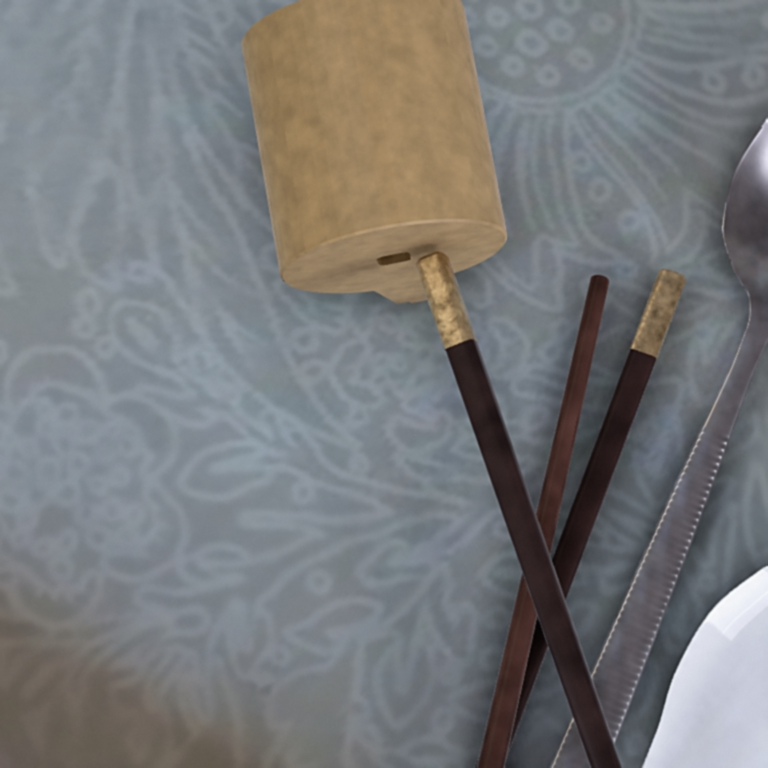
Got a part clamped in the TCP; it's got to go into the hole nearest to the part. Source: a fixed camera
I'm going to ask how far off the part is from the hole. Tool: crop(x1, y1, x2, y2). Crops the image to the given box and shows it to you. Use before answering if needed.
crop(320, 170, 510, 360)
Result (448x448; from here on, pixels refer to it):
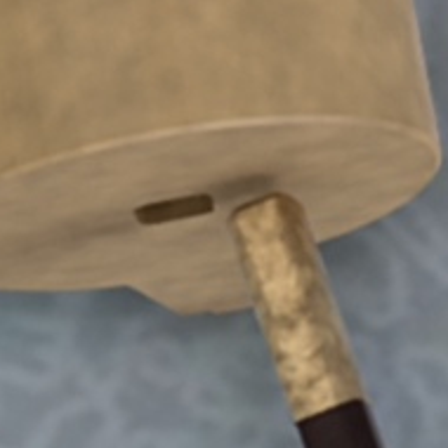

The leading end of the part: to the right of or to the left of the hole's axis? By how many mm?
8.2 mm right

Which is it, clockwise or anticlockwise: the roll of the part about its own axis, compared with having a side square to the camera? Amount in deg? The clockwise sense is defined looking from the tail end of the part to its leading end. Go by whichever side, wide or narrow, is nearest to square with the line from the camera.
10 degrees anticlockwise

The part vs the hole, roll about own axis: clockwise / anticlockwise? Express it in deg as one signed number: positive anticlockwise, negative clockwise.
8

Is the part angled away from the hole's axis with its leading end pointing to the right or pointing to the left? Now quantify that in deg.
8 degrees left

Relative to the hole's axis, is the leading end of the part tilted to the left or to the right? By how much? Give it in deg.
8 degrees left

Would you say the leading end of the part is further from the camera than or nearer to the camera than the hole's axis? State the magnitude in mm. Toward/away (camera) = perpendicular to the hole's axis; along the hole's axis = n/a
5.1 mm nearer

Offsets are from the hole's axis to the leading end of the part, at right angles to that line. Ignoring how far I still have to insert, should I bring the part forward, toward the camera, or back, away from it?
I should bring it back.

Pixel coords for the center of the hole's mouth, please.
(175, 209)

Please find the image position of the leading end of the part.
(261, 205)

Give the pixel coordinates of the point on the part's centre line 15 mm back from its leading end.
(310, 348)

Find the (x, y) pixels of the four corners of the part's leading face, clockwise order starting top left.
(217, 211), (285, 184), (303, 199), (237, 225)

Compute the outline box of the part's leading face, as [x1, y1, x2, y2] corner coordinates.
[217, 184, 303, 225]

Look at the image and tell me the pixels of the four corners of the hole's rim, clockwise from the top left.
(130, 207), (208, 191), (219, 211), (141, 227)

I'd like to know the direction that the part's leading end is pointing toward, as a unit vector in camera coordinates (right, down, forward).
[-0.31, -0.92, 0.24]

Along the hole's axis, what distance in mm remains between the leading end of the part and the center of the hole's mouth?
2.5 mm

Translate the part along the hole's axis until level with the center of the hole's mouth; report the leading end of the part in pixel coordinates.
(256, 180)
